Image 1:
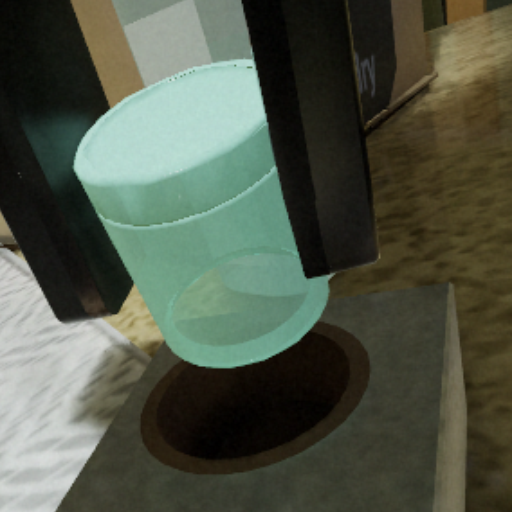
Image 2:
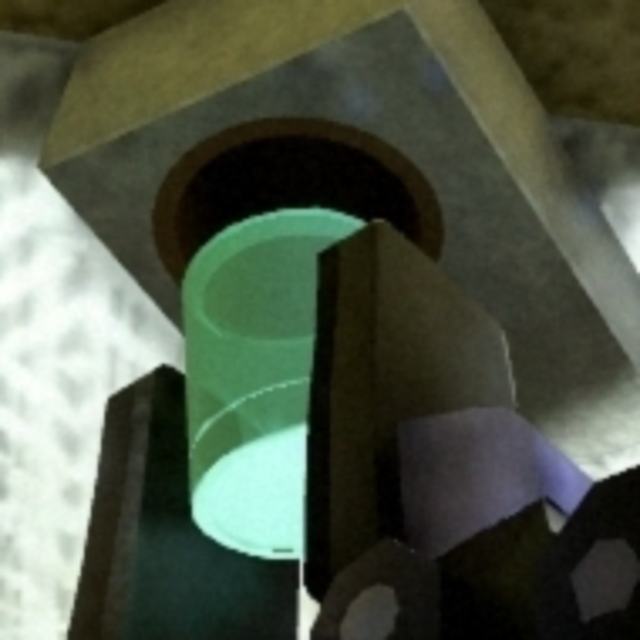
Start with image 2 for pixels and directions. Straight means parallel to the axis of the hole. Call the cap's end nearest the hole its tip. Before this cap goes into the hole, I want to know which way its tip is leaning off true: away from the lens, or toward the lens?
Toward the lens
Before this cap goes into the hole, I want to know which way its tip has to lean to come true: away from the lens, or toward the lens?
Away from the lens
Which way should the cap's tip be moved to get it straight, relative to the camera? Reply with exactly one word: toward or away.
away
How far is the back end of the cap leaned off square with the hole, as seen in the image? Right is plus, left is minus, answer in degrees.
11°
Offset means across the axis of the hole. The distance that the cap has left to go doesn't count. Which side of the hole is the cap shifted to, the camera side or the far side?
The camera side, 4 mm.
